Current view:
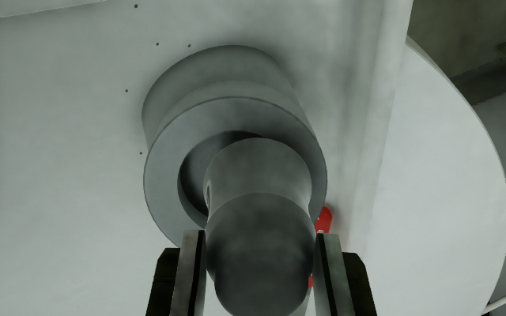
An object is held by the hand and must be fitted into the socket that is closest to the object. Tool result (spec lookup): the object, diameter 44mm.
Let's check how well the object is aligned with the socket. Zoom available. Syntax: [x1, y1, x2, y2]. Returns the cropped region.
[110, 36, 390, 316]
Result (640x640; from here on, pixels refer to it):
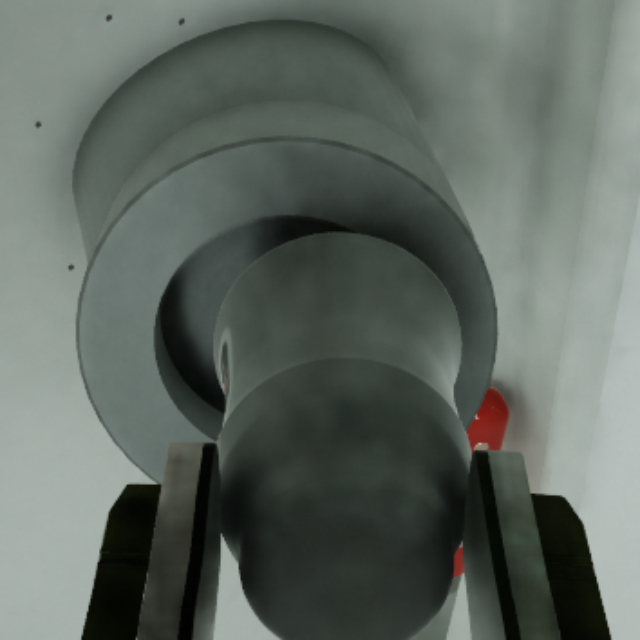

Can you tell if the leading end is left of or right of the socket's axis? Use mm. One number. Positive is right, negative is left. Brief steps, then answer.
Leading end at [337, 345], socket at [288, 342]
Gap along the axis ≈ 3.6 mm
Pushed straight in, it lands at [336, 337]
Its miss has a component of 48.7 px right
Scale that way ≈ 5.52 px/mm
Offset = 48.7 / 5.52 = 8.8 mm
=> +8.8

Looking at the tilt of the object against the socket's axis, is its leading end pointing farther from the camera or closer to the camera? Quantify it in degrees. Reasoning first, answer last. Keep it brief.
If it were straight, the object would be seen about 24° from end-on
It's seen about 26° from end-on
Its rear end leans 26 - 24 = 2° farther from the camera, so its leading end points closer to the camera
=> closer, 2°

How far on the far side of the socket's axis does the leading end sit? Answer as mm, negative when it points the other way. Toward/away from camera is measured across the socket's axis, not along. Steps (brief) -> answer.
Leading end at [337, 345], socket at [288, 342]
Gap along the axis ≈ 3.6 mm
Pushed straight in, it lands at [336, 337]
Its miss has a component of 2.4 px closer to the camera
Scale that way ≈ 5.07 px/mm
Offset = 2.4 / 5.07 = 0.5 mm
=> -0.5
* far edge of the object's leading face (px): [342, 451]
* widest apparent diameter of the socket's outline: 267 px
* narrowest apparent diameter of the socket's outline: 244 px
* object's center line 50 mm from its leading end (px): [343, 498]
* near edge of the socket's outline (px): [279, 215]
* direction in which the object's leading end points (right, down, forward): [-0.01, -0.39, 0.92]
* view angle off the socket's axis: 24°
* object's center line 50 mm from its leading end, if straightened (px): [351, 485]
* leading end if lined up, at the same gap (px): [288, 350]
